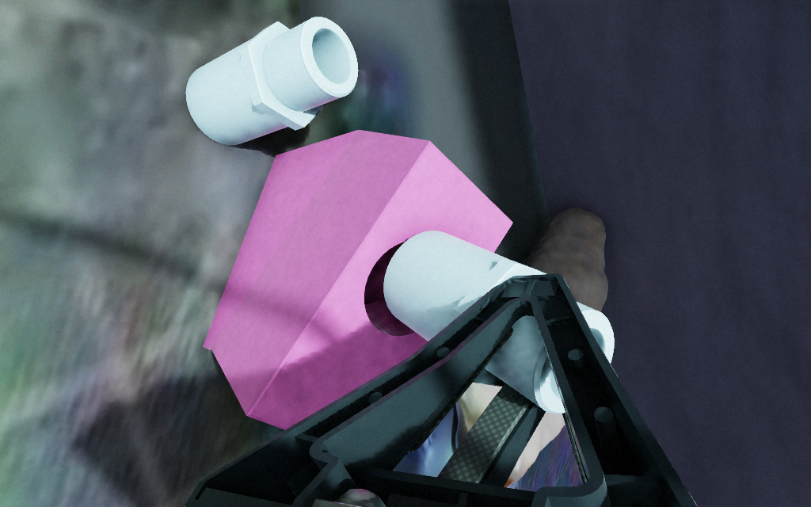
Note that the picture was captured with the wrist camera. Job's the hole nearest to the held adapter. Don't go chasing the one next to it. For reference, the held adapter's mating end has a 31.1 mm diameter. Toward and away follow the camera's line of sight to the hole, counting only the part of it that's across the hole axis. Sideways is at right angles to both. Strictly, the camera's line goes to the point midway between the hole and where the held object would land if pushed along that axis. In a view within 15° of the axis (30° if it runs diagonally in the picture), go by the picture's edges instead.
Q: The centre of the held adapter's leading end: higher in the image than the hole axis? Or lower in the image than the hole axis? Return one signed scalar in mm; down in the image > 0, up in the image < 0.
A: -5.6
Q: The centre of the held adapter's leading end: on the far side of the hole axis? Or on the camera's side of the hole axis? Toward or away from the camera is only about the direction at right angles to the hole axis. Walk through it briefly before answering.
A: Leading end at [425, 278], hole at [409, 288]
Gap along the axis ≈ 2.4 mm
Pushed straight in, it lands at [421, 275]
Its miss has a component of 4.3 px away from the camera
Scale that way ≈ 2.45 px/mm
Offset = 4.3 / 2.45 = 1.8 mm
Final answer: far side
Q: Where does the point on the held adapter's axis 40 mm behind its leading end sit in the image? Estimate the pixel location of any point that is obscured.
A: [513, 327]
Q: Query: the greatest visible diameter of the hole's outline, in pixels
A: 101 px
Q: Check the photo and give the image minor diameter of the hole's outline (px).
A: 79 px
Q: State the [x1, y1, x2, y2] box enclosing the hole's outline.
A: [364, 240, 449, 335]
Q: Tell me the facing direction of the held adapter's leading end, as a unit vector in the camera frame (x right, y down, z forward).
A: [-0.52, -0.28, 0.81]
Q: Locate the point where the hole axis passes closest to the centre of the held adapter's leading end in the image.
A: [413, 291]
